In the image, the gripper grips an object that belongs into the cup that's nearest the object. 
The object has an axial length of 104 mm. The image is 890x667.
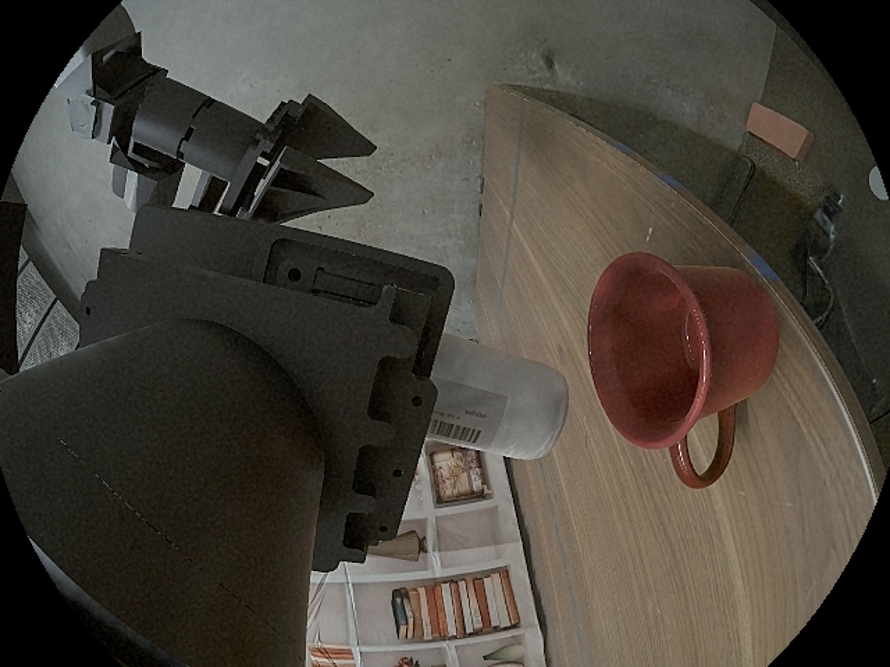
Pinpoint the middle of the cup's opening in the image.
(633, 352)

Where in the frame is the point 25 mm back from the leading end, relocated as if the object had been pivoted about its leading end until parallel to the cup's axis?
(504, 424)

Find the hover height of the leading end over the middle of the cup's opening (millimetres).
36.2

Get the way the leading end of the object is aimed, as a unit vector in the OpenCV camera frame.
[0.96, 0.28, 0.00]

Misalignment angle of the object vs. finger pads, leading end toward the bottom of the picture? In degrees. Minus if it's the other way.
0.6

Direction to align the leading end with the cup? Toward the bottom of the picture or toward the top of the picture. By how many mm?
22.8 mm up

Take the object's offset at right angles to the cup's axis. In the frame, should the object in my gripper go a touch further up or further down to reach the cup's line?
up

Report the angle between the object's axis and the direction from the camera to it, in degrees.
67.7

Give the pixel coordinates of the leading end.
(551, 416)

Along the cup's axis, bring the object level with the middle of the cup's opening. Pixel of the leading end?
(611, 403)

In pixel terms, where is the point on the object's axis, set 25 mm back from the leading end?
(506, 404)

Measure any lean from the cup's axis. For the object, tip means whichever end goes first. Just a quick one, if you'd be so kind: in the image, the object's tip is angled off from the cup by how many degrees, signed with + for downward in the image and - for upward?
+22.7°

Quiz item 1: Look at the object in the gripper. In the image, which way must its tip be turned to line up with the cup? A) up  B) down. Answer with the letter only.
A

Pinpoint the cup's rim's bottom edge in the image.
(646, 442)

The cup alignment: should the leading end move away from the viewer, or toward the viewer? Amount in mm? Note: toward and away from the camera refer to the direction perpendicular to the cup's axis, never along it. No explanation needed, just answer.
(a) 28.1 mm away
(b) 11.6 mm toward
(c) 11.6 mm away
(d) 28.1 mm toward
d

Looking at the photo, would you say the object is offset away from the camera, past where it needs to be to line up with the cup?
Yes
